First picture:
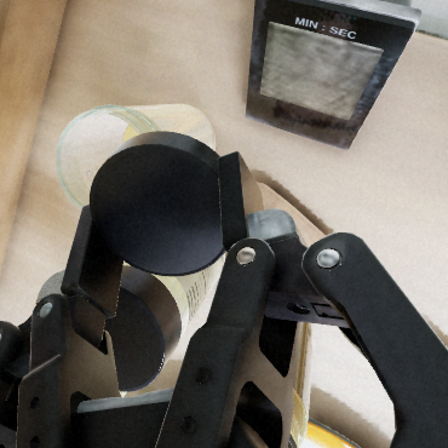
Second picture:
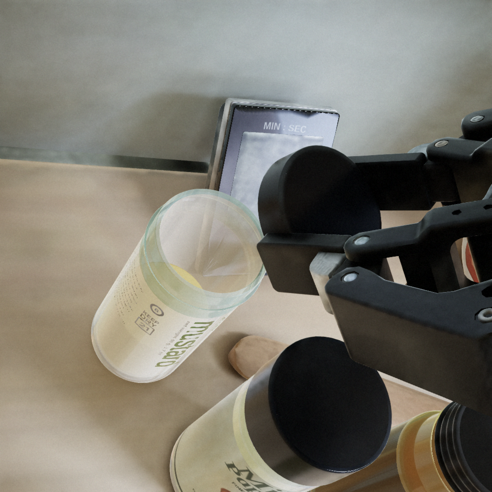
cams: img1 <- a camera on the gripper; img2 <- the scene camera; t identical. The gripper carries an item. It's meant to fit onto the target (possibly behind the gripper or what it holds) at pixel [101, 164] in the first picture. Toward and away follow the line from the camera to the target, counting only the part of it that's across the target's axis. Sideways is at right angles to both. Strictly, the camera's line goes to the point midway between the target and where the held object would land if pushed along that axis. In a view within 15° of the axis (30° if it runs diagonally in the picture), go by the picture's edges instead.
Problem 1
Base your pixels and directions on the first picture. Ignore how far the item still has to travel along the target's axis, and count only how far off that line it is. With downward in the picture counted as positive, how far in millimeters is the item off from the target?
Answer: +21.6 mm
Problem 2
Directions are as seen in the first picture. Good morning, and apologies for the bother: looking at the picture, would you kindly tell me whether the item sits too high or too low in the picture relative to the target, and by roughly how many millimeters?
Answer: Too low, by 21.6 mm
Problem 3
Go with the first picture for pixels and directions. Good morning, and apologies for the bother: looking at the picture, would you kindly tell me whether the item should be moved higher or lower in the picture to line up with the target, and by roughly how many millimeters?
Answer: Higher, by 21.6 mm
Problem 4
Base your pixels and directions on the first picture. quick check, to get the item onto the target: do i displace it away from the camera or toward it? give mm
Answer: away from the camera, 27.8 mm
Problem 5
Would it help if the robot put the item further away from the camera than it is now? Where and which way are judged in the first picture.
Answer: Yes
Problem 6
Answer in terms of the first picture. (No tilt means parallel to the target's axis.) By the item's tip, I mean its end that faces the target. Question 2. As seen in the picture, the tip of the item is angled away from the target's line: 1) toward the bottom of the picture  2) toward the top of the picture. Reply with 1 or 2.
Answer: 2
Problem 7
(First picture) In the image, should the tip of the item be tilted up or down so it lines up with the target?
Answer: down
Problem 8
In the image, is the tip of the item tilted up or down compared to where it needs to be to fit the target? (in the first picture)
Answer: up
